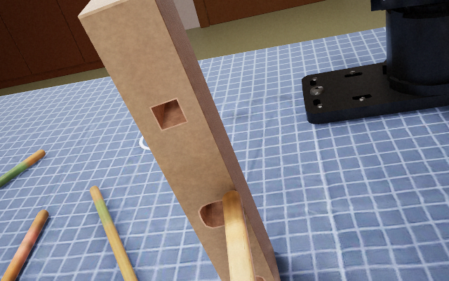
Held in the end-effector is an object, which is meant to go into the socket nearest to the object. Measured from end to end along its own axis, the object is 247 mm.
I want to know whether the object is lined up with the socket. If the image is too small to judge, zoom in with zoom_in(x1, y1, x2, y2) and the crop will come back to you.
zoom_in(180, 130, 320, 270)
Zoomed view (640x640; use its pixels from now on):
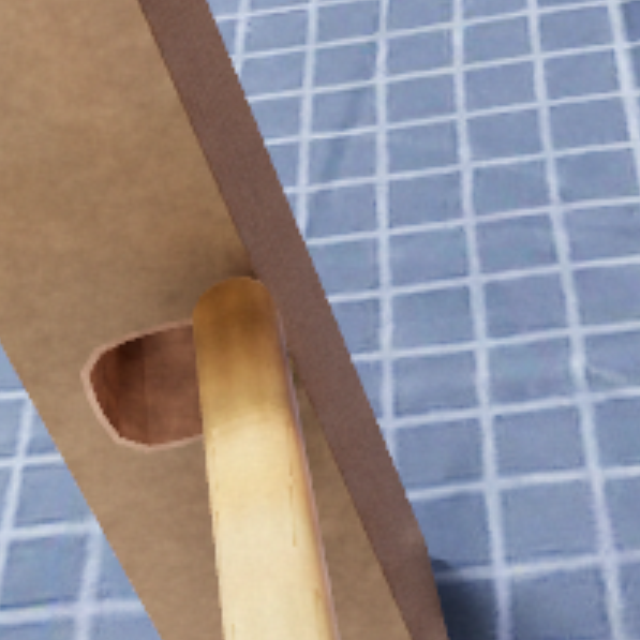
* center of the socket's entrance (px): (169, 386)
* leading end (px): (235, 303)
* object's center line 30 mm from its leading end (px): (268, 535)
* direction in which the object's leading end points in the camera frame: [-0.06, -0.40, 0.91]
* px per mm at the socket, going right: 11.5
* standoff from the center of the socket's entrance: 1.9 mm
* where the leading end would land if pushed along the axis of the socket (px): (233, 288)
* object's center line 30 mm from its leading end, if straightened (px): (273, 586)
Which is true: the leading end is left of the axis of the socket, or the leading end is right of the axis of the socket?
right
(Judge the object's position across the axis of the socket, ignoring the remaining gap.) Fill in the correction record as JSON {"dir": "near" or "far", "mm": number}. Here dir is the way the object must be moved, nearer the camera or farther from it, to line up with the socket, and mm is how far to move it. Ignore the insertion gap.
{"dir": "far", "mm": 10.2}
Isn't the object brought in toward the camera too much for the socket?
Yes
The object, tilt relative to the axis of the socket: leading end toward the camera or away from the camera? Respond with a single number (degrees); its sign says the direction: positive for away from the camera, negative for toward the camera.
9
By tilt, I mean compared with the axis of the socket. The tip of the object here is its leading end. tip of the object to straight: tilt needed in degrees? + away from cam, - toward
-9°
